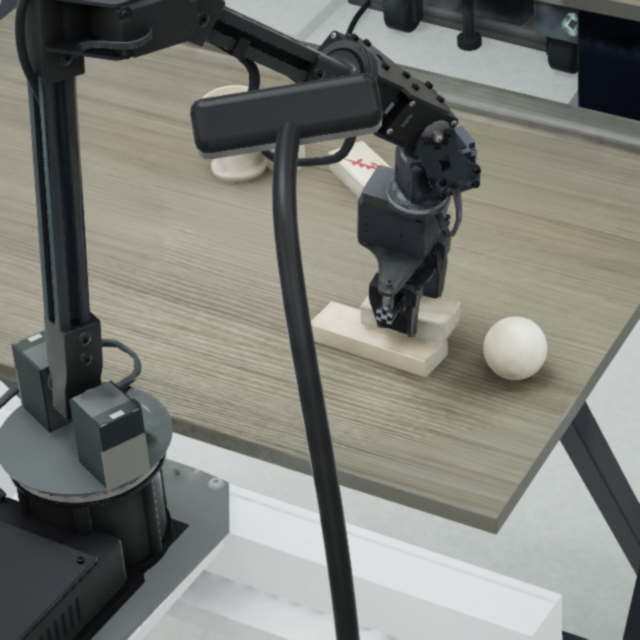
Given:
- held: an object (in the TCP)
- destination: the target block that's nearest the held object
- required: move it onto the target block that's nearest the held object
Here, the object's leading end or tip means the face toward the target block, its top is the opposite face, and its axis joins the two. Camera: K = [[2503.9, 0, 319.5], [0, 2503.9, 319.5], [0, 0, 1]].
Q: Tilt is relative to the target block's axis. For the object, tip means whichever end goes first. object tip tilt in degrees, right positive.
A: -2
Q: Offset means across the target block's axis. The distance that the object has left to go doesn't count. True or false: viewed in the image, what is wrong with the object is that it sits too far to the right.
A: True
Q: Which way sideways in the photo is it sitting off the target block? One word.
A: right
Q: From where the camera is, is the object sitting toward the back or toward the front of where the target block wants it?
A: back
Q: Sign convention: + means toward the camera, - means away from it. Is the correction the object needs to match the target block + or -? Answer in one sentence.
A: The correction is +.
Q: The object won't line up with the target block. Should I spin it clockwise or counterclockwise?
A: Spin it 8° clockwise.
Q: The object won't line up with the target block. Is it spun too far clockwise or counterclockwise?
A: It's spun 8° too far counterclockwise.
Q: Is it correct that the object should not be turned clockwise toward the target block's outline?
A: No
